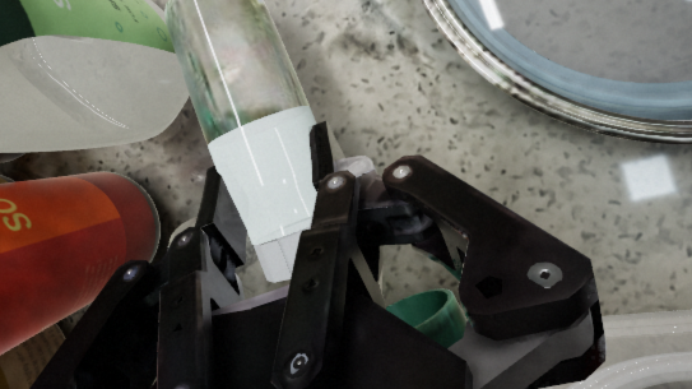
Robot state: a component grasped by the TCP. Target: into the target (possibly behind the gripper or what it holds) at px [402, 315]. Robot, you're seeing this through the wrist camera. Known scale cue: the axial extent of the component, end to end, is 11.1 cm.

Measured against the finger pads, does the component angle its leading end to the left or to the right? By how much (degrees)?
0.3° right

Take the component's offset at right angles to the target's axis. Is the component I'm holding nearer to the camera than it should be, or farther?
It's nearer than it should be.

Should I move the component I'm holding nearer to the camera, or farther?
I should move it farther.

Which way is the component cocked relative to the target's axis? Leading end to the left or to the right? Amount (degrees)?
5.6° left

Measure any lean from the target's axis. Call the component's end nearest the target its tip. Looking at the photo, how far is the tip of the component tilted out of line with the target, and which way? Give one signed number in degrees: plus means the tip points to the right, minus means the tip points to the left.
-5.6°

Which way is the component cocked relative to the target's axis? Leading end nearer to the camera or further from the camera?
Further
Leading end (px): (311, 262)
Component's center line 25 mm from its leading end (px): (287, 200)
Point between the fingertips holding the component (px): (276, 163)
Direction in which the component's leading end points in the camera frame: [0.37, 0.93, -0.03]
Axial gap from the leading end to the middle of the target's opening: 34 mm
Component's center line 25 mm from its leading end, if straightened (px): (281, 203)
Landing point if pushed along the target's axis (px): (354, 345)
